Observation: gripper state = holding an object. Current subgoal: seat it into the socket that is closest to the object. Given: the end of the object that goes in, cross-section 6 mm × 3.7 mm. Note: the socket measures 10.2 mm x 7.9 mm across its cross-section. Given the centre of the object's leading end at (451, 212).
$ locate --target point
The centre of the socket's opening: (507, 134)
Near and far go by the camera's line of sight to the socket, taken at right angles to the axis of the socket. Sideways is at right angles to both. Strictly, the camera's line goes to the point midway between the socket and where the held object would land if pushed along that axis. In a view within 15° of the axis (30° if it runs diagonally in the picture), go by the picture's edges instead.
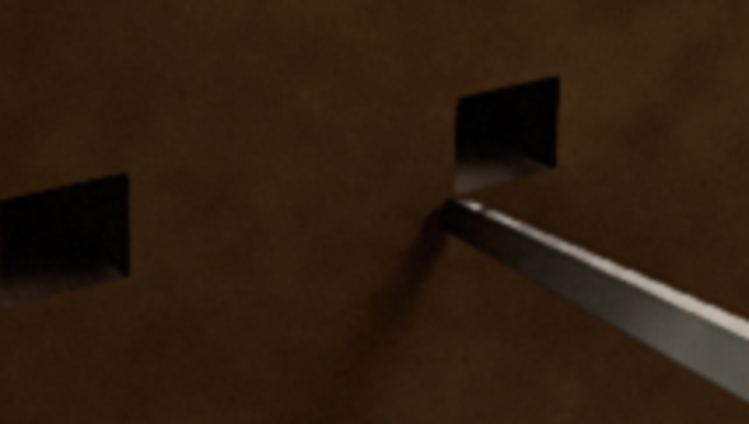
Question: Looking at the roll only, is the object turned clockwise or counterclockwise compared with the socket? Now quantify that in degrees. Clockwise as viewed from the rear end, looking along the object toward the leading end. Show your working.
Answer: Across its leading end, its midline runs from (446, 227) to (456, 197)
Matched to the socket, that would run from (451, 227) to (451, 197)
So it's rolled about 21° clockwise
Final answer: clockwise, 21°
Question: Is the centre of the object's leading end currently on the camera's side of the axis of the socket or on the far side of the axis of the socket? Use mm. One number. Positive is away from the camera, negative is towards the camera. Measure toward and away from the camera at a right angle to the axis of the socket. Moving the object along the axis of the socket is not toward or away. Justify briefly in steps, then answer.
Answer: Leading end at (451, 212), socket at (507, 134)
Gap along the axis ≈ 0.6 mm
Pushed straight in, it lands at (446, 209)
Its miss has a component of 22.4 px towards the camera
Scale that way ≈ 9.47 px/mm
Offset = 22.4 / 9.47 = 2.4 mm
Final answer: -2.4
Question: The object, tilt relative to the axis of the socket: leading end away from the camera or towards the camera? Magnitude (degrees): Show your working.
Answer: If it were straight, the object would be seen about 43° from end-on
It's seen about 43° from end-on
Its rear end leans 43 - 43 = 0°
Final answer: 0°
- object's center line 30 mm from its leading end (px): (726, 348)
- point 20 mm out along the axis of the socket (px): (682, 214)
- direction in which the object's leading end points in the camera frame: [-0.58, -0.23, 0.78]
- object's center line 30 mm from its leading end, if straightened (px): (722, 350)
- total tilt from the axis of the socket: 1°
